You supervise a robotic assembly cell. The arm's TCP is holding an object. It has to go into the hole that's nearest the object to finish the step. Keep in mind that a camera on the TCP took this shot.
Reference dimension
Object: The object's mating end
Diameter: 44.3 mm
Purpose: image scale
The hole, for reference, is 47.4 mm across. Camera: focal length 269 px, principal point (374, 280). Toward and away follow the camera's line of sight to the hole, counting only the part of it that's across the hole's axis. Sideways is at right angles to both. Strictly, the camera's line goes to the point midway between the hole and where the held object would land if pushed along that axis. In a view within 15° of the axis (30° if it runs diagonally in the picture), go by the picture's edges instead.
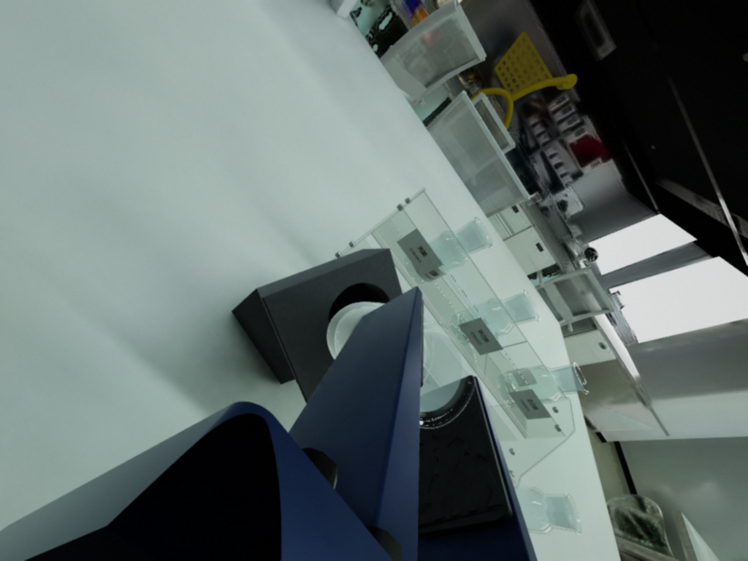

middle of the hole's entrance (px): (362, 318)
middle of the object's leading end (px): (360, 335)
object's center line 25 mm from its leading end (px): (372, 342)
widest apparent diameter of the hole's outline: 71 px
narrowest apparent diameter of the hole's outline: 62 px
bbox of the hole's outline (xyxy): [328, 283, 392, 352]
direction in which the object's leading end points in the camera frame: [-0.33, 0.05, 0.94]
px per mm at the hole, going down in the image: 1.5
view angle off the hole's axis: 28°
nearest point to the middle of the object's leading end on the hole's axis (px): (366, 319)
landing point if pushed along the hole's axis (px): (356, 333)

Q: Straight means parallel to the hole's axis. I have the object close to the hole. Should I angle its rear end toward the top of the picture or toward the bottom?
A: Bottom

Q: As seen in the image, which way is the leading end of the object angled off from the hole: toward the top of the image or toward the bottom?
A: bottom

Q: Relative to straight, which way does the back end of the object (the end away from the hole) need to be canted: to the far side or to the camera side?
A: Far side

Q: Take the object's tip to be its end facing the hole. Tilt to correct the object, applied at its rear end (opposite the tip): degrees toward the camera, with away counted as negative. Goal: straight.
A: -11°
